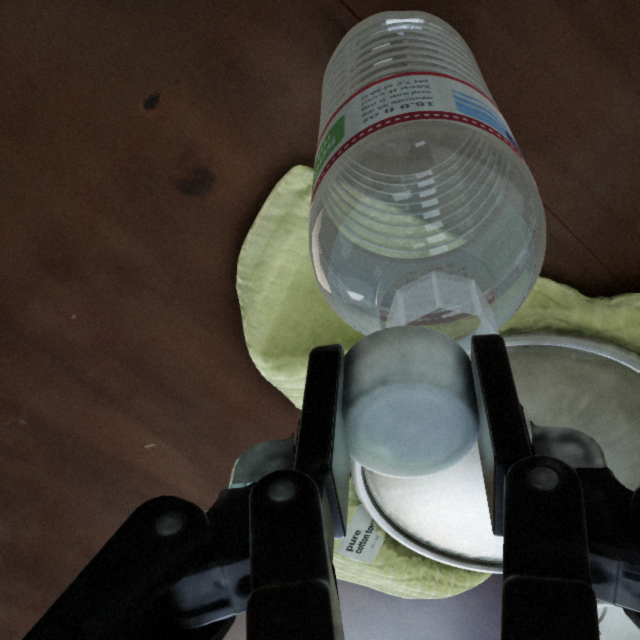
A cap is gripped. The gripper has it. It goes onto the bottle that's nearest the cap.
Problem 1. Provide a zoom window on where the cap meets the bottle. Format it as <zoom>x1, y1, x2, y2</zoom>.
<zoom>240, 210, 570, 540</zoom>
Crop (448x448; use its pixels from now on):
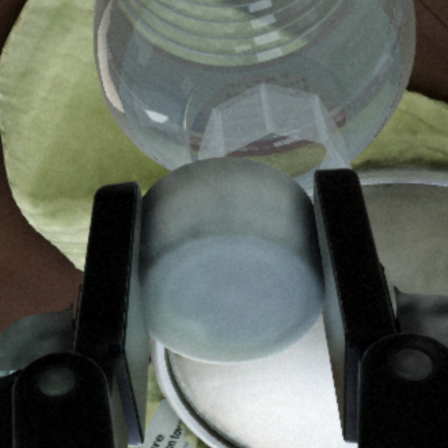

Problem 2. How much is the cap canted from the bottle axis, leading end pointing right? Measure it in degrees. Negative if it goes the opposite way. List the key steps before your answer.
Leading end at (224, 229)
10 mm back along its center line: (226, 271)
If it were straight, that would be at (228, 270)
The difference has a component of 1.9 px left
At about 6.46 px/mm, that's 1.9 / 6.46 = 0.3 mm
Its tail end leans asin(0.3 / 10) = 2° that way, so its leading end points right
Final answer: 2

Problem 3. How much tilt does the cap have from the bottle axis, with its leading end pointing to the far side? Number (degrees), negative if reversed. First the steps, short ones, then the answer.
Leading end at (224, 229)
10 mm back along its center line: (226, 271)
If it were straight, that would be at (228, 270)
The difference has a component of 0.7 px to the far side
At about 4.86 px/mm, that's 0.7 / 4.86 = 0.1 mm
Its tail end leans asin(0.1 / 10) = 1° that way, so its leading end points to the near side
Final answer: -1

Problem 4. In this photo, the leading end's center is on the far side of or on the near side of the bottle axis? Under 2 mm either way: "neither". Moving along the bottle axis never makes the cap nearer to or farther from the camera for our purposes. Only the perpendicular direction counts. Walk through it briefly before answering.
Leading end at (224, 229), bottle at (277, 187)
Gap along the axis ≈ 3.3 mm
Pushed straight on, it lands at (223, 216)
Its miss has a component of 22.1 px to the far side
Scale that way ≈ 4.81 px/mm
Offset = 22.1 / 4.81 = 4.6 mm
Final answer: Far side
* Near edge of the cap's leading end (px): (213, 156)
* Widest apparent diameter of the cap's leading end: 184 px
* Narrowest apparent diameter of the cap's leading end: 139 px
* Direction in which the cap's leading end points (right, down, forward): [0.06, -0.58, 0.81]
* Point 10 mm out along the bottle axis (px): (284, 226)
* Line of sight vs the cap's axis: 40°
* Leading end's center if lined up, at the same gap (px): (279, 200)
